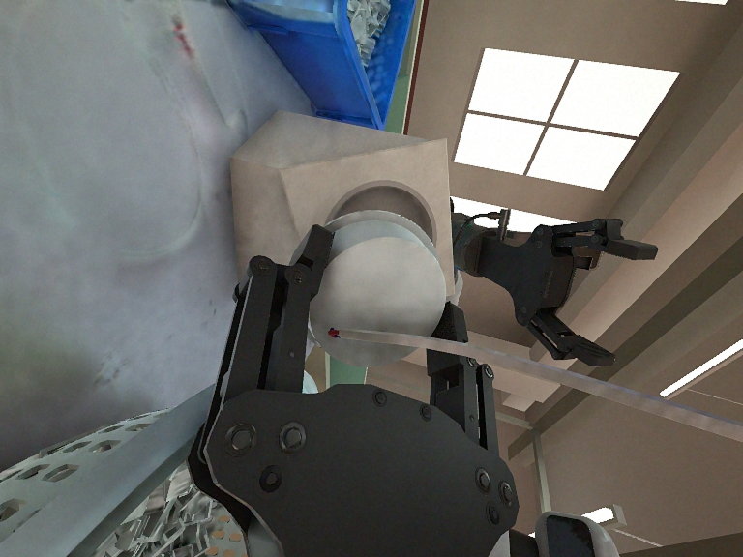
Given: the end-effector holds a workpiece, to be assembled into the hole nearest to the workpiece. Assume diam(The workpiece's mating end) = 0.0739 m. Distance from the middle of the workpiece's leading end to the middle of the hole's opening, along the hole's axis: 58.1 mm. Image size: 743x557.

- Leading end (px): (368, 288)
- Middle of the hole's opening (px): (382, 244)
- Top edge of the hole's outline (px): (383, 185)
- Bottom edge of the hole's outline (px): (381, 295)
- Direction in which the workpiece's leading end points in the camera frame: [-0.28, -0.35, 0.89]
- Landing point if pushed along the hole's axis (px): (343, 255)
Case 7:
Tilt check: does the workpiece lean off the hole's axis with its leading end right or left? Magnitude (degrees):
Right, 0.5°
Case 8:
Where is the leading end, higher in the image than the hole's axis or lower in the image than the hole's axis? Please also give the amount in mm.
Lower, 5.7 mm
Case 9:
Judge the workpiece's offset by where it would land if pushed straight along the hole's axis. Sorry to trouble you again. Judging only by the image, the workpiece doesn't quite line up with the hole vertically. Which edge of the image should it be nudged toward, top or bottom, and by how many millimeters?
Top, 5.7 mm
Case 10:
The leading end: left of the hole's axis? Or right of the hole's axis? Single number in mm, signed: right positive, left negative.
-26.6
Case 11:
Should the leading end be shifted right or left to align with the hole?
Right
